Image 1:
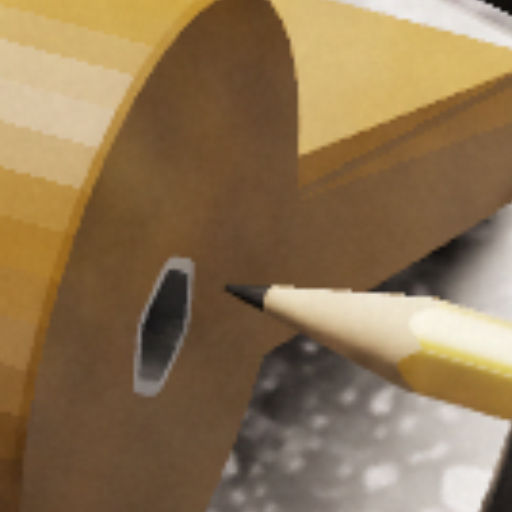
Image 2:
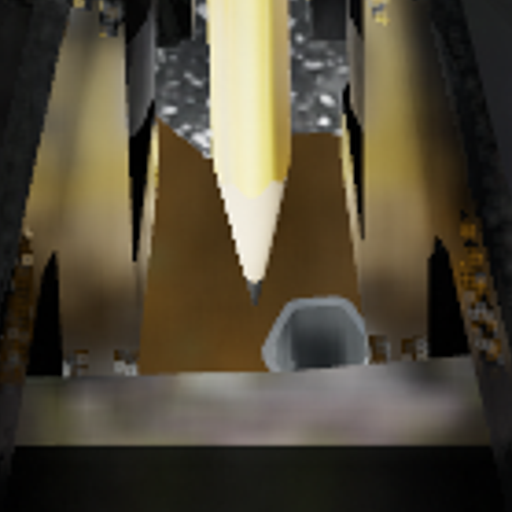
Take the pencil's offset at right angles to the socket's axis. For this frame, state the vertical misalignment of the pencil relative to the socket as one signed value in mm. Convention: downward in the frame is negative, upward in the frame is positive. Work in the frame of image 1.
+3.9 mm
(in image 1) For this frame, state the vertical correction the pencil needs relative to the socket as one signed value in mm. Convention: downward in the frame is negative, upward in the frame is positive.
-3.9 mm
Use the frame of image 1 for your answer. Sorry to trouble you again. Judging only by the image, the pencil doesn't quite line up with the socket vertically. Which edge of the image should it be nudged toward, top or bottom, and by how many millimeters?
Bottom, 3.9 mm
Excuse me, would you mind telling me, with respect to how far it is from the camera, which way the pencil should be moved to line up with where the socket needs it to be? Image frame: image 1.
Nearer the camera
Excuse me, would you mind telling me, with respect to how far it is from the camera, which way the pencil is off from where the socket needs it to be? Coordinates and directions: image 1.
Too far from the camera
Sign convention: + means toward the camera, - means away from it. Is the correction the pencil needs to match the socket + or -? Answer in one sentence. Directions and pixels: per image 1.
The correction is +.
